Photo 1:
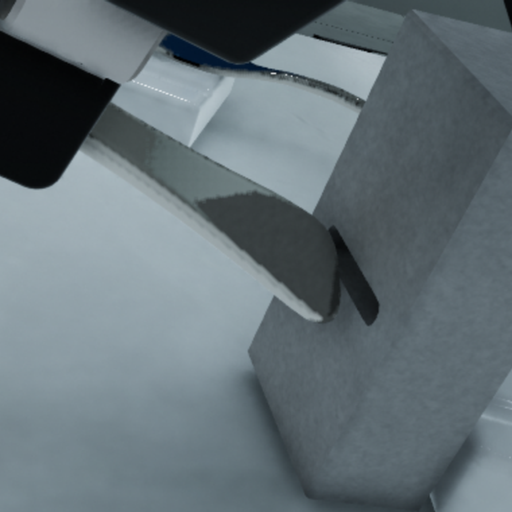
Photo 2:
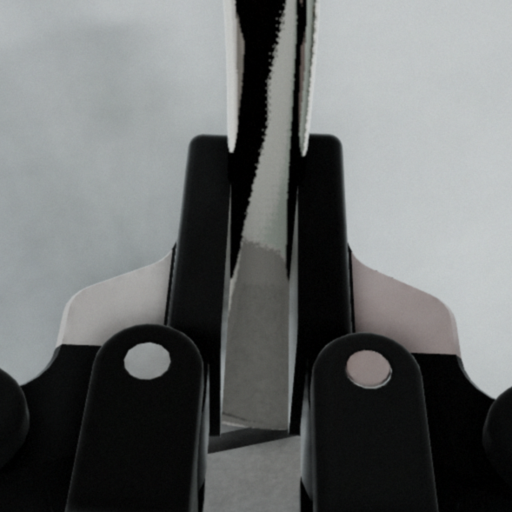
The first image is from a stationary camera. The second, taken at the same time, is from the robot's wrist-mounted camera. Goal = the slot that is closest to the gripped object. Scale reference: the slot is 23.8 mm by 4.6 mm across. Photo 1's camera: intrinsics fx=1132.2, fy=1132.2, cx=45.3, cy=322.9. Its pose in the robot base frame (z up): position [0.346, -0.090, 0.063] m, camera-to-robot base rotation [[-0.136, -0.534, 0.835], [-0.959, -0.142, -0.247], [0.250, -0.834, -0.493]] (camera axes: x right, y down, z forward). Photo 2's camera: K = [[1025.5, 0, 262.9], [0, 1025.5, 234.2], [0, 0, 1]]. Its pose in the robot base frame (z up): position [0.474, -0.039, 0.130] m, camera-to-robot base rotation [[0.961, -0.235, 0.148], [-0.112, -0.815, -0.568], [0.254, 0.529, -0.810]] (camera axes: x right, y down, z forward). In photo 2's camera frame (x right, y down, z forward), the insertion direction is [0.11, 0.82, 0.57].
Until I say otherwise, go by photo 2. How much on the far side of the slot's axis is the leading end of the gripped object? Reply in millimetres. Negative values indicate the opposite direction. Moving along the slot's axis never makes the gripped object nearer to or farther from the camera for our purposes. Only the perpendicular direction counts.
0.8
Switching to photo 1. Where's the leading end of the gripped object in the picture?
(336, 283)
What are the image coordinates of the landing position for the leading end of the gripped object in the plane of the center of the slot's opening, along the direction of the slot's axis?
(351, 286)
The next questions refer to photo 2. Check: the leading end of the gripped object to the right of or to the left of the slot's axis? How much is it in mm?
2.1 mm left
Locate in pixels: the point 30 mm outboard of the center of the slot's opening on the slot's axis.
(237, 312)
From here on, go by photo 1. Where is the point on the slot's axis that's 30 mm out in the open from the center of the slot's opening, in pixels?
(172, 243)
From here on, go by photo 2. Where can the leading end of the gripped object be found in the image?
(244, 423)
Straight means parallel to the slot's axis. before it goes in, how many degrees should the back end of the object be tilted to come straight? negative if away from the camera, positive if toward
-19°
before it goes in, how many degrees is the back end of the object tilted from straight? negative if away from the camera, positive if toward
+19°
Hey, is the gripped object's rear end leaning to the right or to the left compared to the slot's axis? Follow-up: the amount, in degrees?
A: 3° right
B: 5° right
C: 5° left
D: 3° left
B
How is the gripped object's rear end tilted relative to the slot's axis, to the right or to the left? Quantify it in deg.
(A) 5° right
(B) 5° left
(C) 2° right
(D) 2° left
A
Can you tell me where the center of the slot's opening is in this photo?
(257, 434)
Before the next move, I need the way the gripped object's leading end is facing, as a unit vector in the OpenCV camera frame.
[-0.03, 0.60, 0.80]
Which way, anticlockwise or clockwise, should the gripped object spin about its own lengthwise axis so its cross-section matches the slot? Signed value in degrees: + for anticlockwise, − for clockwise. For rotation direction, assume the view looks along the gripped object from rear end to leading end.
17
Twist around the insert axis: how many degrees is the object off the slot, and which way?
17°, clockwise
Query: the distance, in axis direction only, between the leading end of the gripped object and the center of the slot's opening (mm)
2.7
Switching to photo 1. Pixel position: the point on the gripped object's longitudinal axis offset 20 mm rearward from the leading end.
(238, 222)
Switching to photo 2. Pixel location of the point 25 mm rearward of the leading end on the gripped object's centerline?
(246, 356)
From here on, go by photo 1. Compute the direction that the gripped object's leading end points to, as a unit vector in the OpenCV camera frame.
[0.82, 0.44, 0.35]
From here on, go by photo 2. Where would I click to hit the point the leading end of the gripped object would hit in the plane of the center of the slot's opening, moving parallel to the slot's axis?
(246, 433)
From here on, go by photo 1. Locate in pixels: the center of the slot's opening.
(349, 273)
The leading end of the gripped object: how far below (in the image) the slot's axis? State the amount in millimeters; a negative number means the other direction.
1.9
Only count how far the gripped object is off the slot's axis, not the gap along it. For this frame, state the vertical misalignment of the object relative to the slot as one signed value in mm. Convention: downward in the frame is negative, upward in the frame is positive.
-1.9 mm
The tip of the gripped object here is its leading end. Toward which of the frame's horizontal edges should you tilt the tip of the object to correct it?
Toward the top edge
